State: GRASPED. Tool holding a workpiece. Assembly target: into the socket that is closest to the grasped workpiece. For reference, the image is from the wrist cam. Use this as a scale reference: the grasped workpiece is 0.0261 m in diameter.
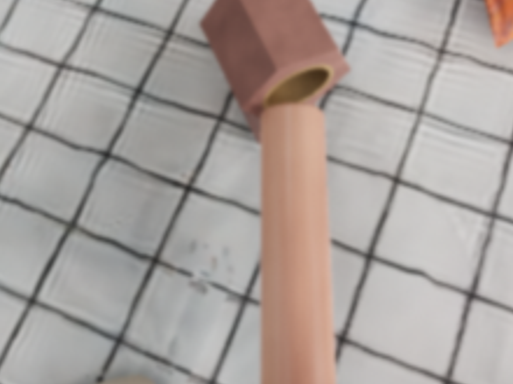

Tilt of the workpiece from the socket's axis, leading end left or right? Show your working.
Leading end at [292, 114]
50 mm back along its center line: [295, 237]
If it were straight, that would be at [349, 224]
The difference has a component of 53.7 px left
At about 2.64 px/mm, that's 53.7 / 2.64 = 20.3 mm
Its back end leans asin(20.3 / 50) = 24° that way, so its leading end points right
=> Right
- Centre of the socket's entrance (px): [298, 88]
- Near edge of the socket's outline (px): [292, 76]
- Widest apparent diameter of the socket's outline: 69 px
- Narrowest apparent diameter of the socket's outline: 26 px
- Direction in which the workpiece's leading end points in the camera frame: [-0.02, -0.95, 0.32]
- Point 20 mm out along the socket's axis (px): [320, 129]
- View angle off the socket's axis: 68 degrees
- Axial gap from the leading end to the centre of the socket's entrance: 8.2 mm
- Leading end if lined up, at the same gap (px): [307, 105]
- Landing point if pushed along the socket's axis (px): [283, 97]
